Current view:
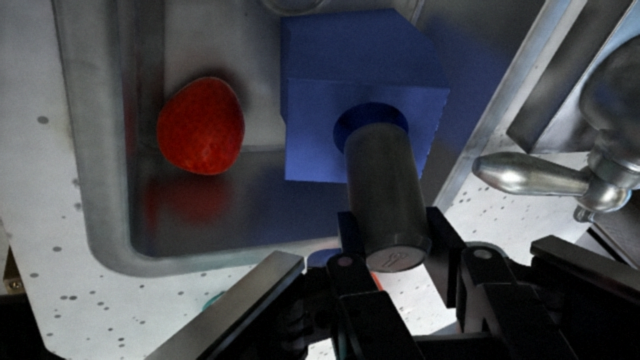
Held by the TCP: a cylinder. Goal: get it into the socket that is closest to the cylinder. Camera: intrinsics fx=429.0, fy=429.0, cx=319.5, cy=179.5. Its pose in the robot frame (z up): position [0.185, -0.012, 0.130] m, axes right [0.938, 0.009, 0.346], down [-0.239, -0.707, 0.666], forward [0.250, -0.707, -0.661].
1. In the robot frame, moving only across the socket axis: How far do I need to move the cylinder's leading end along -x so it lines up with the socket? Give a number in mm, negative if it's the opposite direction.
2

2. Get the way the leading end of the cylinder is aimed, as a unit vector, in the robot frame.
[0.29, 0.18, -0.94]

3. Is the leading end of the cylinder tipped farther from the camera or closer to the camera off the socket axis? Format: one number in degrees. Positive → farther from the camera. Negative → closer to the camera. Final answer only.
-11

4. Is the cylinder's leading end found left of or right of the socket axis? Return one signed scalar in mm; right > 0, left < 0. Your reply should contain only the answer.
2

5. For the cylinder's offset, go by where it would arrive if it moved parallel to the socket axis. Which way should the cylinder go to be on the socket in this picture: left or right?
left

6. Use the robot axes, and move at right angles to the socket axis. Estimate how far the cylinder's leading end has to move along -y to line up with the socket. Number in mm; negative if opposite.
-1

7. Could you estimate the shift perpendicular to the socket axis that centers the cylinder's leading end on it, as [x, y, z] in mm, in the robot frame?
[-2.0, 1.2, -0.7]

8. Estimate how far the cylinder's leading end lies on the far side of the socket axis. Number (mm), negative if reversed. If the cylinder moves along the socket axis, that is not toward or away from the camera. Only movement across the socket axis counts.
2

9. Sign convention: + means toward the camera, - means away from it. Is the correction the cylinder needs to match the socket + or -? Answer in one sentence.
The correction is +.

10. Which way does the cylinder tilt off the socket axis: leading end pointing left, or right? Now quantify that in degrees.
left, 1 degree

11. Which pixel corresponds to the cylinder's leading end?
(376, 143)

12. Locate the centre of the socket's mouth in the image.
(370, 133)

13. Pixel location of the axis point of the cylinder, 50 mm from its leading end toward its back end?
(393, 249)

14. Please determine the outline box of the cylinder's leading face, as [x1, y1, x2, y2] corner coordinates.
[344, 121, 408, 163]

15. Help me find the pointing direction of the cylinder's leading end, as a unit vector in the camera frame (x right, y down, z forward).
[-0.05, -0.82, 0.57]

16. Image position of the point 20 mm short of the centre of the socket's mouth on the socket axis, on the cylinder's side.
(374, 164)

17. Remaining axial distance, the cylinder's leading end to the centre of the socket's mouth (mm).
5 mm

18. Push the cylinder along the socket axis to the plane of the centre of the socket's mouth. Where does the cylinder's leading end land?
(375, 135)
